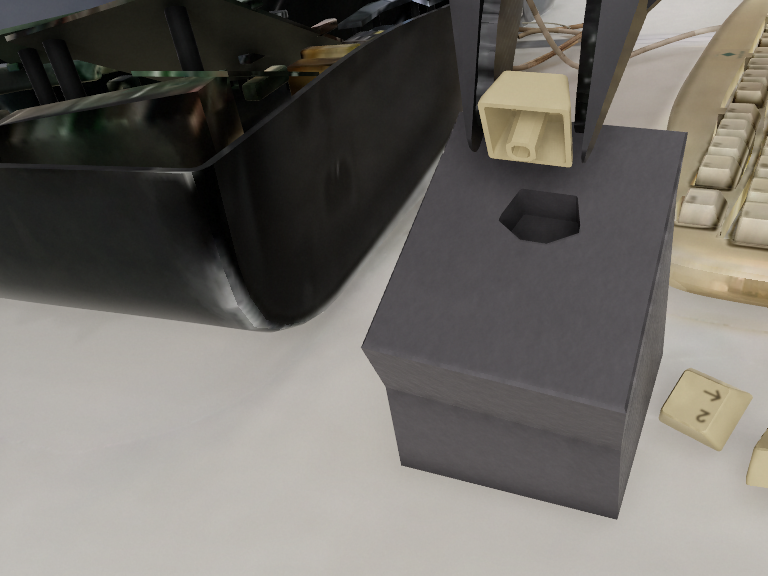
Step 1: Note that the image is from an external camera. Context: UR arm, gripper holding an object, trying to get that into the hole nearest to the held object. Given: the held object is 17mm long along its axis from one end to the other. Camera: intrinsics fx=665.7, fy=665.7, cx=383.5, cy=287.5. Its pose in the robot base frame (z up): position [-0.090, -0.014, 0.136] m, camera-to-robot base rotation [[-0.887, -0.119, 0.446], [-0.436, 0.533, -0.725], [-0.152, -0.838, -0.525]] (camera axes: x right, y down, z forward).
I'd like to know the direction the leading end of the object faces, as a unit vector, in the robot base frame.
[0.09, -0.48, -0.87]
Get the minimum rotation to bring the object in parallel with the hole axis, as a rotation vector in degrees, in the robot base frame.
[3, 0, 0]
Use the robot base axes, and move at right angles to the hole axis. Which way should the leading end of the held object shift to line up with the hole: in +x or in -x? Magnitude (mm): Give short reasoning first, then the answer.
Move right ≈ 0.6 mm, along [-0.95, -0.30, 0.05]
Move away from the camera ≈ -0.8 mm, along [0.29, -0.85, 0.44]
x: 0.6 × -0.95 + -0.8 × 0.29 = -0.8 mm
Final answer: -x, 0.8 mm
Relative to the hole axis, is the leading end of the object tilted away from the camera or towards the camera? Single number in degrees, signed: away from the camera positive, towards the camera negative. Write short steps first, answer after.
Leading end at (532, 153)
10 mm back along its center line: (528, 120)
If it were straight, that would be at (529, 118)
The difference has a component of 2.1 px towards the camera
At about 3.79 px/mm, that's 2.1 / 3.79 = 0.6 mm
Its rear end leans asin(0.6 / 10) = 3° that way, so its leading end points away from the camera
Final answer: 3
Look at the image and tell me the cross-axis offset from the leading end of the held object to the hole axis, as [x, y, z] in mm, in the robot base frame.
[-0.8, 0.5, -0.3]
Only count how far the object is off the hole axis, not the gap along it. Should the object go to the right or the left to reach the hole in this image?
The right
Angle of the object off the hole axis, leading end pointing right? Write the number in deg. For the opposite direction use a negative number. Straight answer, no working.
1
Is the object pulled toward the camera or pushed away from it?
pushed
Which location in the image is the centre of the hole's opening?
(541, 216)
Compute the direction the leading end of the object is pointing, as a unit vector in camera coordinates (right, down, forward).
[0.26, 0.46, 0.85]
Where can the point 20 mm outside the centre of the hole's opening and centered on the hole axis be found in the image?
(536, 157)
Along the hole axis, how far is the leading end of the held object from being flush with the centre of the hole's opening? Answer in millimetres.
20.5 mm
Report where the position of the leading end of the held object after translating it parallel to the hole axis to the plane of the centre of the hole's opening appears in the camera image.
(538, 213)
